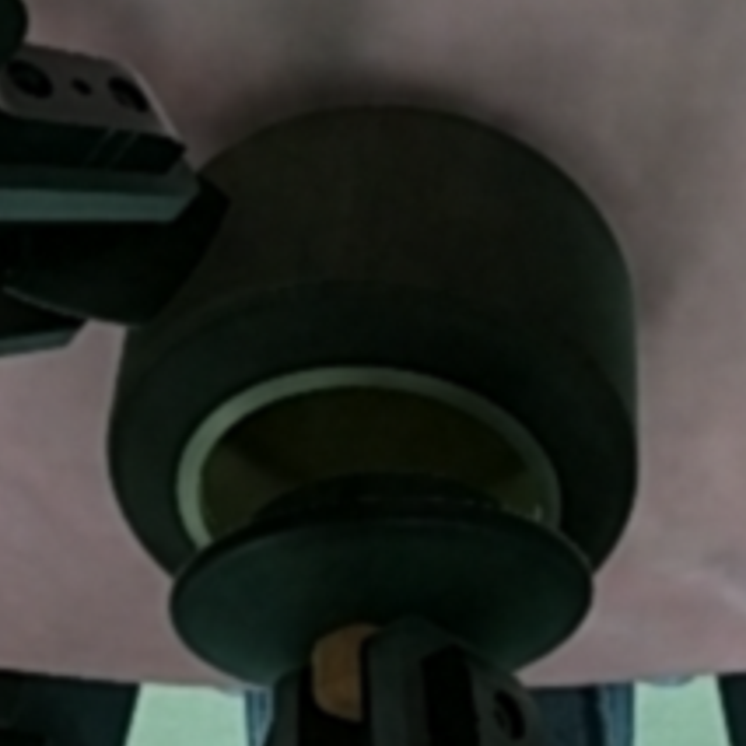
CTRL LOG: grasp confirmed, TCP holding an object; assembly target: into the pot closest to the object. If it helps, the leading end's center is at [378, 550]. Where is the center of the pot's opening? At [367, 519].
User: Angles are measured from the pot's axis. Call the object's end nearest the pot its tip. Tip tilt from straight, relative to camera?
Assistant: 9° toward the camera.
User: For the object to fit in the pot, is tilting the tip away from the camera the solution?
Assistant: Yes
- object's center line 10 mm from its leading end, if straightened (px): [374, 603]
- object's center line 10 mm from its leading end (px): [381, 609]
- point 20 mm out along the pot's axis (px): [357, 624]
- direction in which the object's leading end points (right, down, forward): [-0.06, -0.74, 0.67]
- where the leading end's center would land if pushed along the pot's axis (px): [380, 519]
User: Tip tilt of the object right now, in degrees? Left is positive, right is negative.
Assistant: +7°
